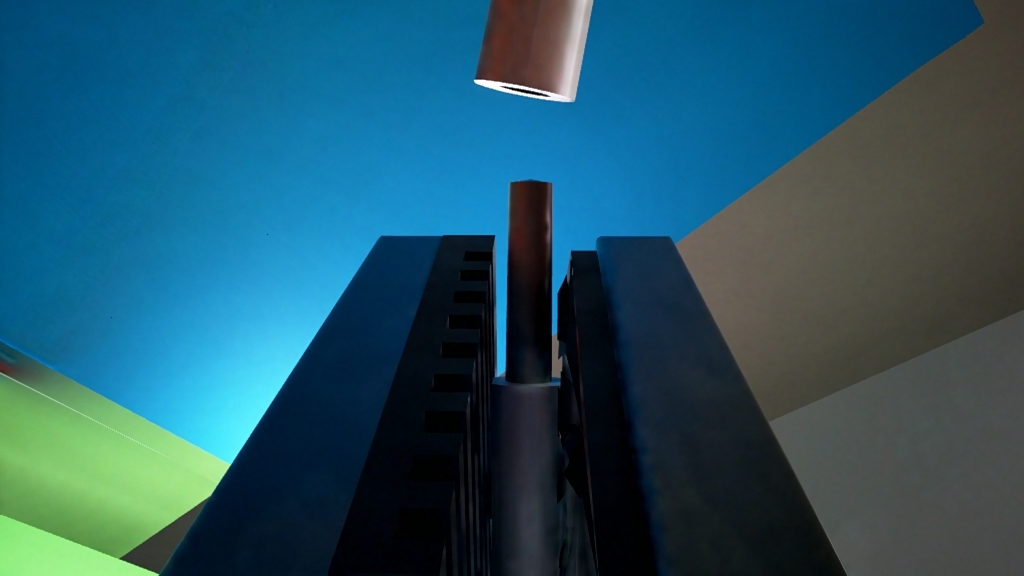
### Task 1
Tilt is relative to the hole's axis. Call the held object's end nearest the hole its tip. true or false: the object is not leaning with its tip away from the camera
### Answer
false
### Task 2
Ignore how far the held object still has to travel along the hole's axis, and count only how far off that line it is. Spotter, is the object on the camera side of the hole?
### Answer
No
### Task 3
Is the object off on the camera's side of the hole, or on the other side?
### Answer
the other side
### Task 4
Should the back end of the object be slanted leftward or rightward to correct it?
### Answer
It should be slanted leftward.
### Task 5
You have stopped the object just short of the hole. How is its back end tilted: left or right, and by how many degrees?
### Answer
Right, 13°
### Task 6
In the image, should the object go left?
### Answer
Yes
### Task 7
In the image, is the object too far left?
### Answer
No
